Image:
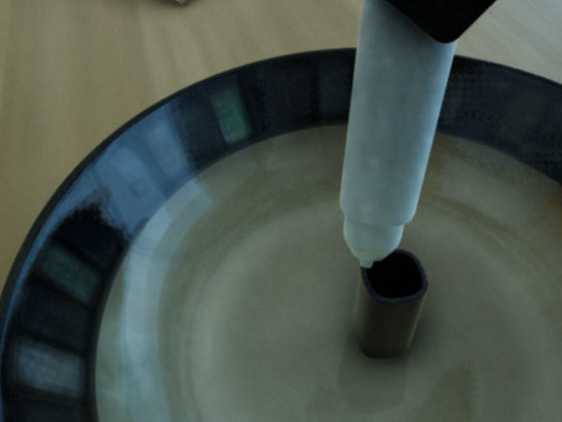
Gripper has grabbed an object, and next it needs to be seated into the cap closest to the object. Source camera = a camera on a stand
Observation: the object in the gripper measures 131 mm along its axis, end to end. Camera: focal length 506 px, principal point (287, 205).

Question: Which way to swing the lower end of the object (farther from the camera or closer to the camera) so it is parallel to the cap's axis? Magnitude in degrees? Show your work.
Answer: Lower end at (366, 264)
50 mm back along its center line: (392, 111)
If it were straight, that would be at (386, 122)
The difference has a component of 13.0 px farther from the camera
At about 3.09 px/mm, that's 13.0 / 3.09 = 4.2 mm
Its rear end leans asin(4.2 / 50) = 5° that way, so its lower end points closer to the camera
Final answer: farther, 5 degrees
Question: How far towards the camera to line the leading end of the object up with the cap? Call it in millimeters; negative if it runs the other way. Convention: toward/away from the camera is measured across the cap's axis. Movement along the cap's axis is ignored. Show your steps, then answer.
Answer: Lower end at (366, 264), cap at (393, 274)
Gap along the axis ≈ 5.3 mm
Pushed straight in, it lands at (364, 275)
Its miss has a component of 6.6 px closer to the camera
Scale that way ≈ 2.92 px/mm
Offset = 6.6 / 2.92 = 2.3 mm
Final answer: -2.3
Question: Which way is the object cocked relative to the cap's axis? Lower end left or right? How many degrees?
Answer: left, 1 degree
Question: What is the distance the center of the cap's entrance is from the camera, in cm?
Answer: 14.8 cm
